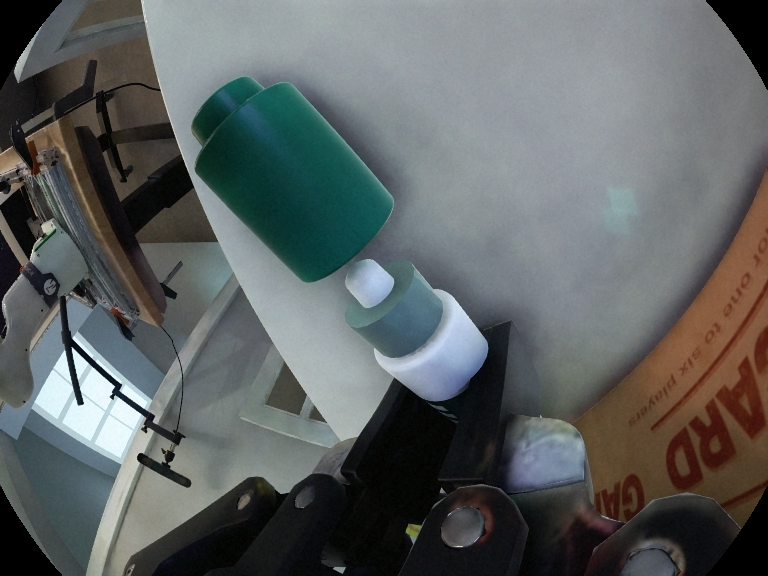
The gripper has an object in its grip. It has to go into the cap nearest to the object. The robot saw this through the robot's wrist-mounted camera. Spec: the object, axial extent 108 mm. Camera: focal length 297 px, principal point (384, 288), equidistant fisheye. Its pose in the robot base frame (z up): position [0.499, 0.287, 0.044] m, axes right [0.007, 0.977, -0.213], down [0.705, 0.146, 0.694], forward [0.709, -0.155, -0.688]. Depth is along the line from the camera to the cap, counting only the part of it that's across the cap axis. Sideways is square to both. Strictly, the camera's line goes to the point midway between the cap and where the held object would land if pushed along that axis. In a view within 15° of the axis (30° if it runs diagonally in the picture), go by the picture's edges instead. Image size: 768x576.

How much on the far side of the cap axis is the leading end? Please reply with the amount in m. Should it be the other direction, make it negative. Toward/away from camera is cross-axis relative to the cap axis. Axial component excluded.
-0.001
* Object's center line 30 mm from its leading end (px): (449, 364)
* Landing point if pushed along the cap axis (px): (336, 248)
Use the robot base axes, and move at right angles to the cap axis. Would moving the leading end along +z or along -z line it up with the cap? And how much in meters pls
-z, 0.002 m
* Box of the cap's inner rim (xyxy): [306, 200, 391, 280]
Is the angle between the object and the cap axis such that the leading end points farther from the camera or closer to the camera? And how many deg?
Farther, 1°
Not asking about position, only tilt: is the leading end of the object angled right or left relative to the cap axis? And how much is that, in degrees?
0°
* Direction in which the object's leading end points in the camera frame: [-0.62, -0.65, -0.45]
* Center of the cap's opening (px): (346, 237)
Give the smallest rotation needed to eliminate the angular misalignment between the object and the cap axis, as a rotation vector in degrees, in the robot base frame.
[0, 1, -1]
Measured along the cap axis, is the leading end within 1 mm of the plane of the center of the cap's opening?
No
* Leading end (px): (350, 263)
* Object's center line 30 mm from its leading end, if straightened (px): (446, 363)
